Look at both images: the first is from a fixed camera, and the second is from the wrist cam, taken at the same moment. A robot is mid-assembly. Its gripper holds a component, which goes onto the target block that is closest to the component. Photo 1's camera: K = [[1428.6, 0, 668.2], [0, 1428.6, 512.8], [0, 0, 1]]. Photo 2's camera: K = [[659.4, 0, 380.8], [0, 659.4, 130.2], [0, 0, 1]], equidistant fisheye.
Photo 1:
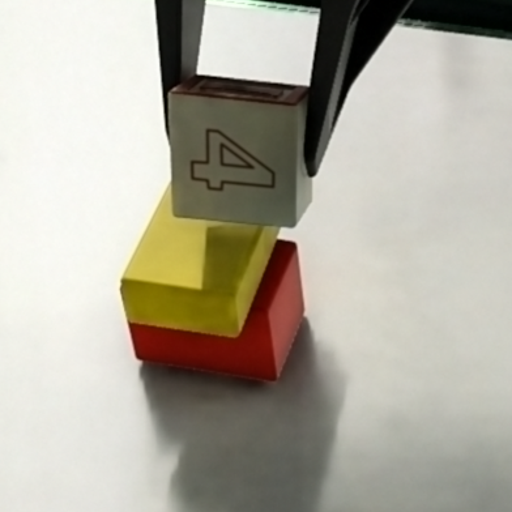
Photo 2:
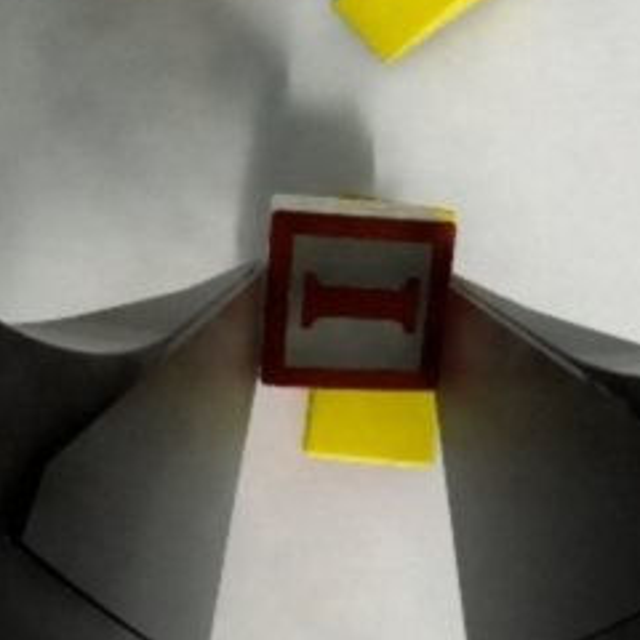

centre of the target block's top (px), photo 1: (209, 215)
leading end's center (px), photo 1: (244, 210)
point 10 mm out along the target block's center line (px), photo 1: (205, 184)
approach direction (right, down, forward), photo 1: [-0.15, 0.67, 0.73]
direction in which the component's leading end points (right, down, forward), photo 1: [-0.12, 0.90, 0.41]
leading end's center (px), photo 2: (339, 270)
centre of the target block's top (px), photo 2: (384, 329)
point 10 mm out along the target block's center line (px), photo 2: (393, 324)
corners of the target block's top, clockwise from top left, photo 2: (336, 191), (458, 209), (435, 467), (302, 455)
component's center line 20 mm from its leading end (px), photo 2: (350, 294)
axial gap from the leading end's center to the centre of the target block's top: 10.9 mm
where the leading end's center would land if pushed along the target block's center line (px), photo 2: (334, 279)
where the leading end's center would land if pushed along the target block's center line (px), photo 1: (247, 244)
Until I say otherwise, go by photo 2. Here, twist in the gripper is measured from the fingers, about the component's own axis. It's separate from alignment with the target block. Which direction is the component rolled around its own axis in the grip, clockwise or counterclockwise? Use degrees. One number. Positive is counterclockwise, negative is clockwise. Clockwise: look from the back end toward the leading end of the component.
-0.9
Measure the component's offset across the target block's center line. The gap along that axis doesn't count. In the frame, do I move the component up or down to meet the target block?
down
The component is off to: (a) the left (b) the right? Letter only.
a
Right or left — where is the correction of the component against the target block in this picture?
Right
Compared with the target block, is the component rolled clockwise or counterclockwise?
counterclockwise
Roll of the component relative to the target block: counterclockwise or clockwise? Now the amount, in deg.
4.8° counterclockwise
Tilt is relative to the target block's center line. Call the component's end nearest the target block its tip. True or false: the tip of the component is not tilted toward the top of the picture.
False
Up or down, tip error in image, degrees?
Up 22.8°
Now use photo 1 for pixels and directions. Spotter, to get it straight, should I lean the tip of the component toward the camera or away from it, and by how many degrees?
Away from the camera, 22.3°
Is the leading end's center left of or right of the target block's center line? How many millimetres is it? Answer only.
9.0 mm right
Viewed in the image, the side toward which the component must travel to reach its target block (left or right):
Left
